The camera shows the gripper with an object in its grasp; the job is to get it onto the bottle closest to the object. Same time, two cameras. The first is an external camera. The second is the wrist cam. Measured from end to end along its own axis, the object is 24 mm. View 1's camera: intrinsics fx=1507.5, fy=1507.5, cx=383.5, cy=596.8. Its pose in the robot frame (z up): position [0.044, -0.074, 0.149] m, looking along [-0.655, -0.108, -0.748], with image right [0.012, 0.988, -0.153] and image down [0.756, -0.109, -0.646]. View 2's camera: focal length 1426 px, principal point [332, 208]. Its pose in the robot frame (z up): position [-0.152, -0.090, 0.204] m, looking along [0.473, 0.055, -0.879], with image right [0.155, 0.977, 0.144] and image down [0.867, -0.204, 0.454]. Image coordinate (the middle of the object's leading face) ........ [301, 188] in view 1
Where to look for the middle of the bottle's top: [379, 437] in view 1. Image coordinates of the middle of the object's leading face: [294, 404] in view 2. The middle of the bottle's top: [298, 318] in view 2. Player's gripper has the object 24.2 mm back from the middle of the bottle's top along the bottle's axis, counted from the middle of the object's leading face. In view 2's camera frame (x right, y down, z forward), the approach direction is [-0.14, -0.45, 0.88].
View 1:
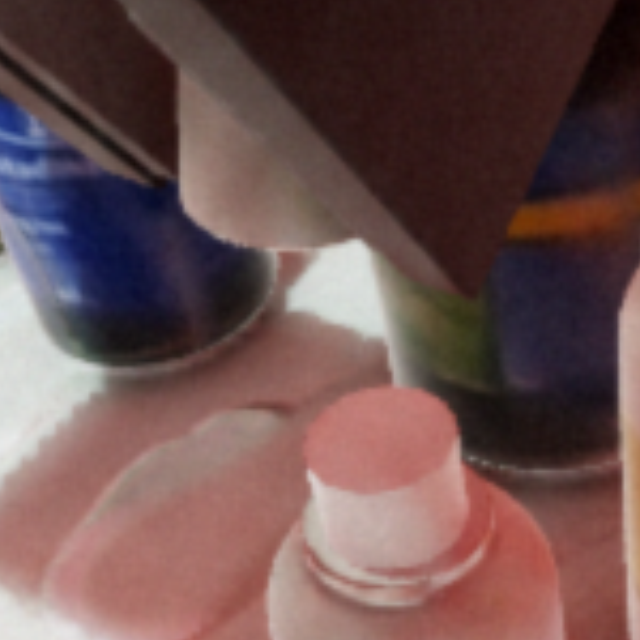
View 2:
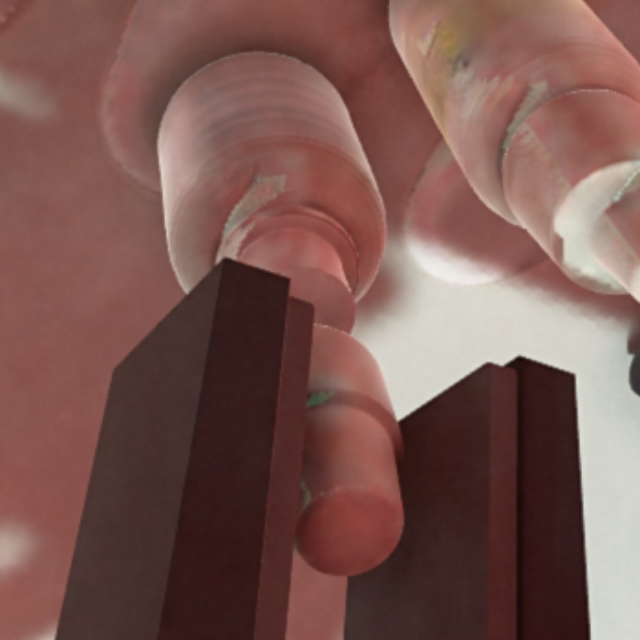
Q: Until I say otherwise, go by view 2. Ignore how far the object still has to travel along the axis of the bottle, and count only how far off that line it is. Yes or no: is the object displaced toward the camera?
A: Yes

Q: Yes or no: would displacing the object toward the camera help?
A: No

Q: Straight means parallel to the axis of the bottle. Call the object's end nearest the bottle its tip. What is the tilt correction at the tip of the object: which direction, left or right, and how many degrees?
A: Right, 6°

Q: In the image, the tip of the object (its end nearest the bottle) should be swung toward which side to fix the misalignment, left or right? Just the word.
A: right

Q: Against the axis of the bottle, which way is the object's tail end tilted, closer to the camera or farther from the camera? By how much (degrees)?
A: Closer, 4°

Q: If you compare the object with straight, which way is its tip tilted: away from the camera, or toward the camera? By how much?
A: Away from the camera, 4 degrees

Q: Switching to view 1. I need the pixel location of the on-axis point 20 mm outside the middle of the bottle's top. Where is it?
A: [341, 260]

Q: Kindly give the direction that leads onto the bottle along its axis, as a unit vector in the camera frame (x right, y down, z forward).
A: [0.15, 0.65, 0.75]

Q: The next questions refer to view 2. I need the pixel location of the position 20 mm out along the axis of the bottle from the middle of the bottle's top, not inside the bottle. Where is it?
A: [320, 412]

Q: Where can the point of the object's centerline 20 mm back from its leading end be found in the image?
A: [340, 509]

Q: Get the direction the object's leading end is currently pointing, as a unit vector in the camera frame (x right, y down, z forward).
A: [-0.24, -0.37, 0.90]

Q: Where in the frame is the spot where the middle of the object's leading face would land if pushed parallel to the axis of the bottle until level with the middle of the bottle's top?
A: [270, 290]

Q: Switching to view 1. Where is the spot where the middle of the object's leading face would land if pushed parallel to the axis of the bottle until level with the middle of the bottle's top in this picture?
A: [351, 406]

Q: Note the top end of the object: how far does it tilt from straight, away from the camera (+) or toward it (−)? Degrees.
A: 3°

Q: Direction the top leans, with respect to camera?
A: Away from the camera.
